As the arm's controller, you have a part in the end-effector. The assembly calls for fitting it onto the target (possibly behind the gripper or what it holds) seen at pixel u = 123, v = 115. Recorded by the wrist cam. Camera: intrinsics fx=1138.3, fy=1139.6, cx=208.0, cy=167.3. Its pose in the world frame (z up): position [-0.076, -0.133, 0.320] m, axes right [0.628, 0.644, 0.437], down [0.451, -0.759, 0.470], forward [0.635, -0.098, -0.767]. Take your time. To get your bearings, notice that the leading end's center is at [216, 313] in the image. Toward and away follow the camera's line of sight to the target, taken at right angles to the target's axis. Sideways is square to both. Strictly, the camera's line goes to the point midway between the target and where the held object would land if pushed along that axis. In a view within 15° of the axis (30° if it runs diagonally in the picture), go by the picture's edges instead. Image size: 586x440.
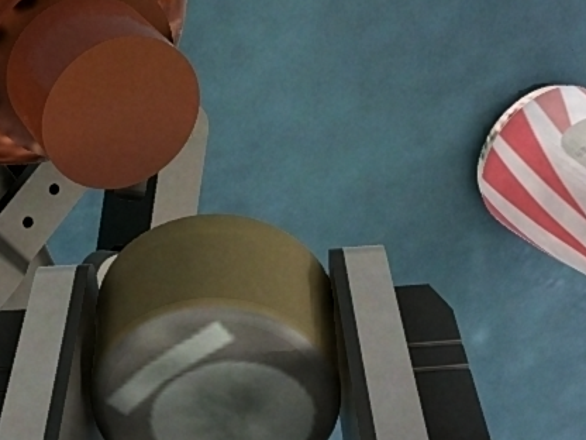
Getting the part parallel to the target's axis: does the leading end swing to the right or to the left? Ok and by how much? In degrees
Left, 22°
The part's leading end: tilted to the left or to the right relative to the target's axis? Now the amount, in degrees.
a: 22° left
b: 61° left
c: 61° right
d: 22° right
d
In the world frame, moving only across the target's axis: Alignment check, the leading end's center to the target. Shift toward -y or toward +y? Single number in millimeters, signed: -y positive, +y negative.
-9
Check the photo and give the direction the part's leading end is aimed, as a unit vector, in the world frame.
[0.33, 0.31, -0.89]
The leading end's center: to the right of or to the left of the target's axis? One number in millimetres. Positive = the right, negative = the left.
-7
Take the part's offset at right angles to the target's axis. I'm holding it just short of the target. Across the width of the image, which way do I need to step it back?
To the right.
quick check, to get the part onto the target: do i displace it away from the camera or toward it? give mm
toward the camera, 9 mm
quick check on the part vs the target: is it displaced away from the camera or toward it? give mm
away from the camera, 9 mm
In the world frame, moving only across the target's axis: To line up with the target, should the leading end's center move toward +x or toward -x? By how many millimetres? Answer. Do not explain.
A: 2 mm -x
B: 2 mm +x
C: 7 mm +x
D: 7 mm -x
D
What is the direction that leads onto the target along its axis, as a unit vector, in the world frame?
[0.00, 0.00, -1.00]
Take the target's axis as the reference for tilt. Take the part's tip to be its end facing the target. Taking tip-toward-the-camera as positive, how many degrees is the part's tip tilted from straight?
-16 degrees
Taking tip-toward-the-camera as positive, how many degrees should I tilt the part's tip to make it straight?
16 degrees
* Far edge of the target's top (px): [165, 167]
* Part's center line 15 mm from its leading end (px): [215, 391]
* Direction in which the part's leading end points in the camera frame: [0.02, -0.50, 0.86]
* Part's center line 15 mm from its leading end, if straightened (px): [272, 385]
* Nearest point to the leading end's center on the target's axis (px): [228, 234]
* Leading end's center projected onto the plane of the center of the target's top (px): [116, 185]
